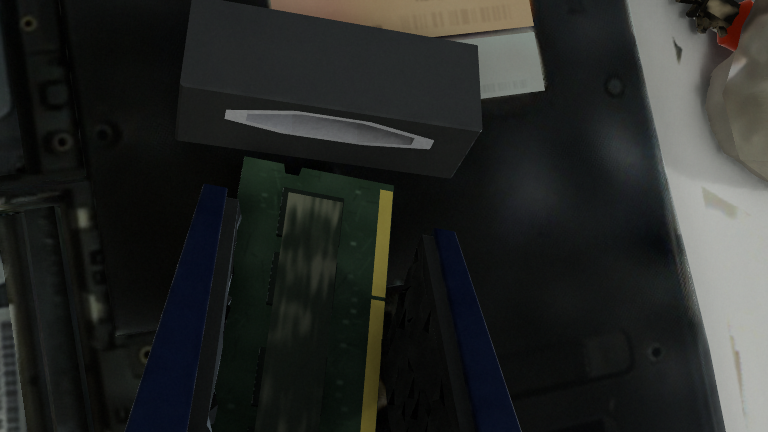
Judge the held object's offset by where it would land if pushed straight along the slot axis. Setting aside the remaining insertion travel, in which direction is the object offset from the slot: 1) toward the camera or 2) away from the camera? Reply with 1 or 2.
2

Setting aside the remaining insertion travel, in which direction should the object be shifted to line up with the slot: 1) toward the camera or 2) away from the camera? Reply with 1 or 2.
1

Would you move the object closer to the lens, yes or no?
Yes

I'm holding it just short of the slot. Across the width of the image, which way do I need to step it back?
To the right.

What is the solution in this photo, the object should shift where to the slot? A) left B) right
B

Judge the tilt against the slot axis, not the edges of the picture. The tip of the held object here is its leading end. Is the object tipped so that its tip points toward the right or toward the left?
Its tip points toward the right.
